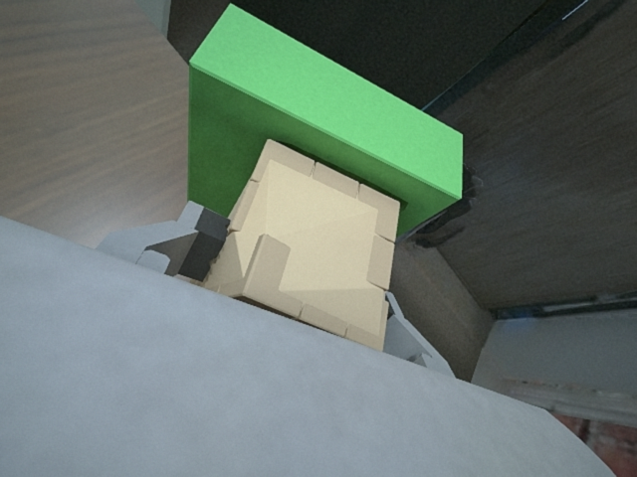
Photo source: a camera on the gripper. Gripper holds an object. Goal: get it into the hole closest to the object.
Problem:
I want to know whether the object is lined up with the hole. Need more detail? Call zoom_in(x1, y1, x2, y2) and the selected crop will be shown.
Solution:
zoom_in(190, 10, 570, 390)
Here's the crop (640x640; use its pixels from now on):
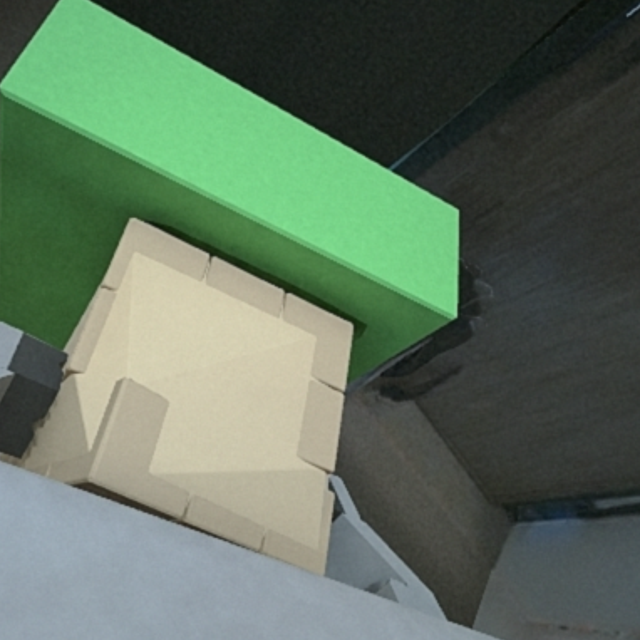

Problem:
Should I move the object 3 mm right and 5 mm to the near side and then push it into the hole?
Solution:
No. That move goes the wrong way. Shift the object 3 mm right and 5 mm to the far side. Then slide it straight in.

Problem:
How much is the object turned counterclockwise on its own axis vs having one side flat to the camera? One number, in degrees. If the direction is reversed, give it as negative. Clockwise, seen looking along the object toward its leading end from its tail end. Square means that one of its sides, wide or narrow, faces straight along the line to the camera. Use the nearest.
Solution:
-13

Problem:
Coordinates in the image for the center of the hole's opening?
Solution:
(215, 332)

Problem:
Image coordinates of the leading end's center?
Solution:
(203, 328)

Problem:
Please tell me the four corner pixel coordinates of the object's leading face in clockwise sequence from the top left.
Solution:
(131, 214), (355, 323), (249, 399), (84, 331)

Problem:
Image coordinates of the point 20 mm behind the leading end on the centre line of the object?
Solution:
(183, 395)

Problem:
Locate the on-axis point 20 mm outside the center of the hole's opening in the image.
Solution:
(198, 396)

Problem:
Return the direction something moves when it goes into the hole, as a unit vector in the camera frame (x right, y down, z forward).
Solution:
[0.23, -0.86, 0.46]

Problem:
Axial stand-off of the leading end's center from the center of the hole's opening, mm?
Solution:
3 mm

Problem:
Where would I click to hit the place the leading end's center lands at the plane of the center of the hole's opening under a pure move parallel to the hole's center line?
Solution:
(206, 319)

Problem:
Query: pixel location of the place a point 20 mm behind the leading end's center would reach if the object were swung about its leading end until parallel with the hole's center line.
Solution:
(183, 395)
